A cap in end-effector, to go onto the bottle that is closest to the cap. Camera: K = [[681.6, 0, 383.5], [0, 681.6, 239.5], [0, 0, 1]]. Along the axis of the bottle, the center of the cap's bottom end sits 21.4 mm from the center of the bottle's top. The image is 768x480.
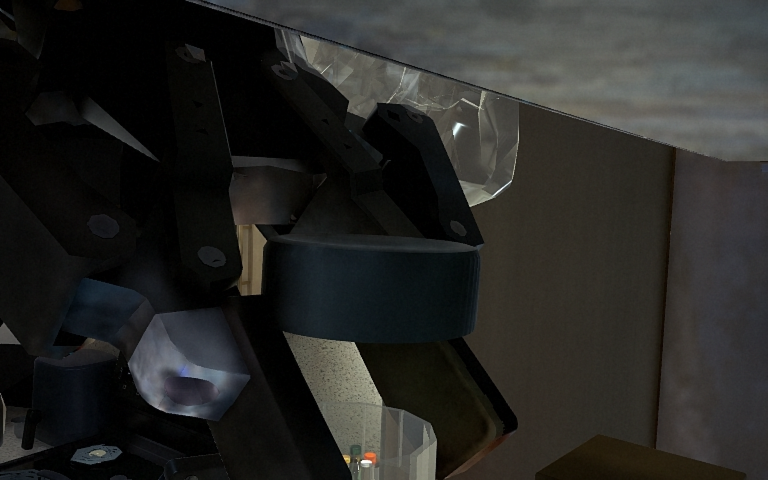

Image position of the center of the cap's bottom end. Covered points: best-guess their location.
(368, 320)
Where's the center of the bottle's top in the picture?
(344, 429)
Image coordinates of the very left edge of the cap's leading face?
(260, 315)
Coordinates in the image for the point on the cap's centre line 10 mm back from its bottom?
(370, 268)
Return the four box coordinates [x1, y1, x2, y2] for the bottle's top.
[254, 401, 435, 465]
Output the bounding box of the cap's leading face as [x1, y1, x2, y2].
[260, 302, 475, 345]
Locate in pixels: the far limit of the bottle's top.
(346, 400)
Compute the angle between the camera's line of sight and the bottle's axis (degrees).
70 deg
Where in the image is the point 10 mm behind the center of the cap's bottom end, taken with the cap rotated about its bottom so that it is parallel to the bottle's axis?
(370, 268)
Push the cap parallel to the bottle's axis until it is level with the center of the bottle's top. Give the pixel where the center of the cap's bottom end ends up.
(363, 429)
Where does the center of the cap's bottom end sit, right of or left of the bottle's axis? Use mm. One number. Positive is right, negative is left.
4
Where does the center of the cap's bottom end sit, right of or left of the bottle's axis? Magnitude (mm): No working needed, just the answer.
right, 4 mm
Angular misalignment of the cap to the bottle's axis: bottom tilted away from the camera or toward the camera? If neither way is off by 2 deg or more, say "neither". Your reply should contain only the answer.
neither
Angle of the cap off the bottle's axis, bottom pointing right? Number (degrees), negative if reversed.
-1
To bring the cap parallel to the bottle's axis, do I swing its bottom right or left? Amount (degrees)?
right, 1 deg
